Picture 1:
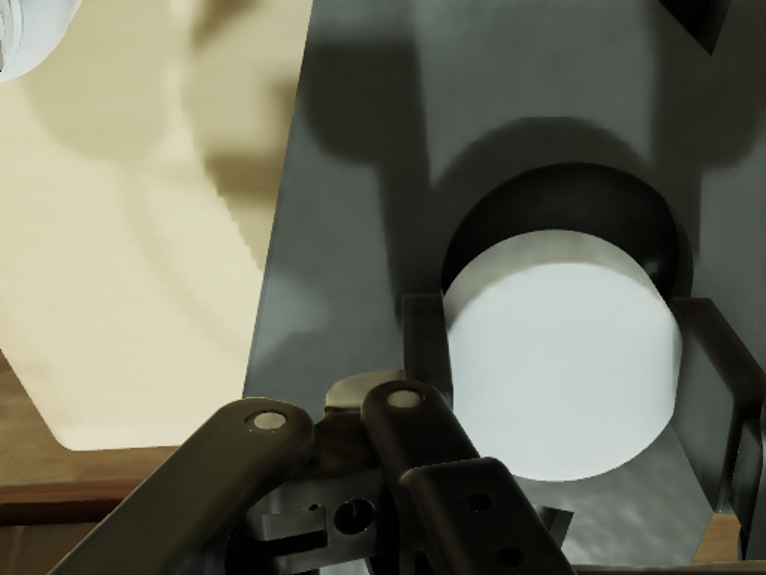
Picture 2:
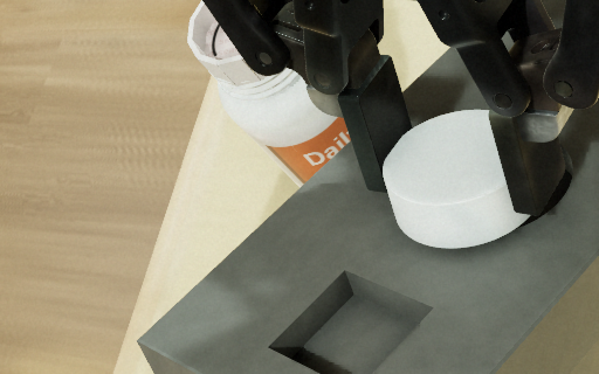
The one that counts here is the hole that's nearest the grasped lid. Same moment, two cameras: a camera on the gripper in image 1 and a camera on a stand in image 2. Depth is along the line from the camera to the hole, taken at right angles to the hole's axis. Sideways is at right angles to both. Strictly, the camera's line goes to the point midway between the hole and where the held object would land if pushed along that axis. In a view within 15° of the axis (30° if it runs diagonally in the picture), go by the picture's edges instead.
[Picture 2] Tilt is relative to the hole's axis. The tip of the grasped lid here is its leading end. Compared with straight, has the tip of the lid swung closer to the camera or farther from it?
closer

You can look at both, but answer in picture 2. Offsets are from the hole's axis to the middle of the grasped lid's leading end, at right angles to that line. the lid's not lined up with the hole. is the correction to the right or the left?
to the right

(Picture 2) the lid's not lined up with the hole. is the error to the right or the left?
to the left

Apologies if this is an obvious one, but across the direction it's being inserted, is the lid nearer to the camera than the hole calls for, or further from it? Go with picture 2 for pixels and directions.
nearer

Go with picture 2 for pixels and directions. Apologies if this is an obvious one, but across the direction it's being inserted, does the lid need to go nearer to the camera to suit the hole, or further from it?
further
